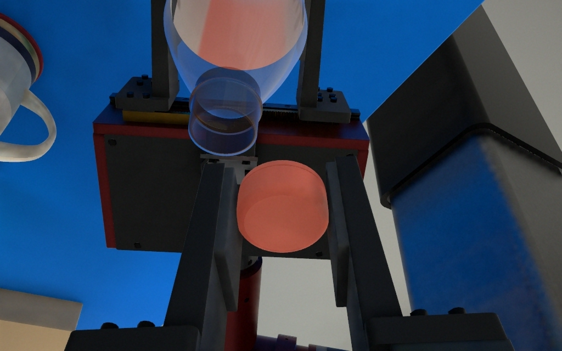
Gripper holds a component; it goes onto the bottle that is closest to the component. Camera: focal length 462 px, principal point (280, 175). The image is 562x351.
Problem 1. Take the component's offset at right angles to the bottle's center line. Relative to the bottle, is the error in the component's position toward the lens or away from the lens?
Away from the lens
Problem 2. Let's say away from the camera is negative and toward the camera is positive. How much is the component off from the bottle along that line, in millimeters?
-3.5 mm
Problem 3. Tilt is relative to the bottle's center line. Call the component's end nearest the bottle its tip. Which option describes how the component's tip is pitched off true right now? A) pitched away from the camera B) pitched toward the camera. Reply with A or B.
A
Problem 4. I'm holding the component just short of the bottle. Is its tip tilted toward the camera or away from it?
Away from the camera.
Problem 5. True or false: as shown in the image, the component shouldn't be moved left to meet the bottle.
False
